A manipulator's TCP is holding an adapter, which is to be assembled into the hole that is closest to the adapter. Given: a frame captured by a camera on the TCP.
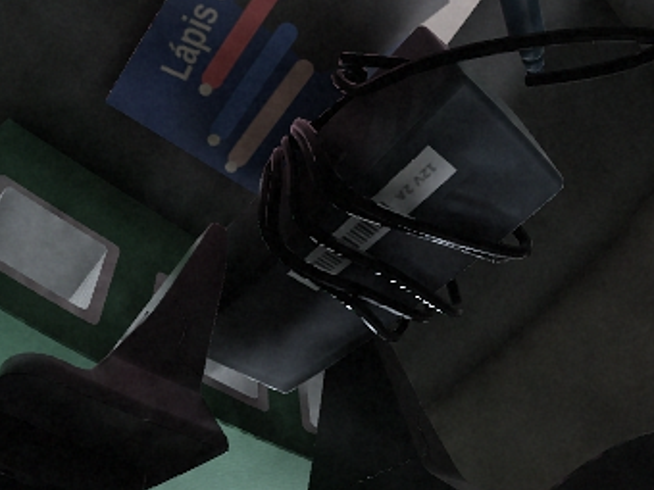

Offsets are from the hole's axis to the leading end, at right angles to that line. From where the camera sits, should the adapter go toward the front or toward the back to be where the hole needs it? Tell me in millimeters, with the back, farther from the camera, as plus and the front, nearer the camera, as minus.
+12.8 mm

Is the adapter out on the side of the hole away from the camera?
No

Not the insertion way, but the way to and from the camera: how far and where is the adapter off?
12.8 mm too close to the camera

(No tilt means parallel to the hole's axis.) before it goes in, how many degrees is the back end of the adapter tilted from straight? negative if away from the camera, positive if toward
+7°

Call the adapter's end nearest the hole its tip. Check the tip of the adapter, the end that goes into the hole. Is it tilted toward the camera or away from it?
Away from it

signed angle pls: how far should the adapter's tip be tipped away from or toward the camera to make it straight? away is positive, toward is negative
-7°

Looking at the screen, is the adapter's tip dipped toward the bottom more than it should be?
No

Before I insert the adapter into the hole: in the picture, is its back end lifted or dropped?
Dropped

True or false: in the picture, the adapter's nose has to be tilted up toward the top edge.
False

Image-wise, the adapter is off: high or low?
Low
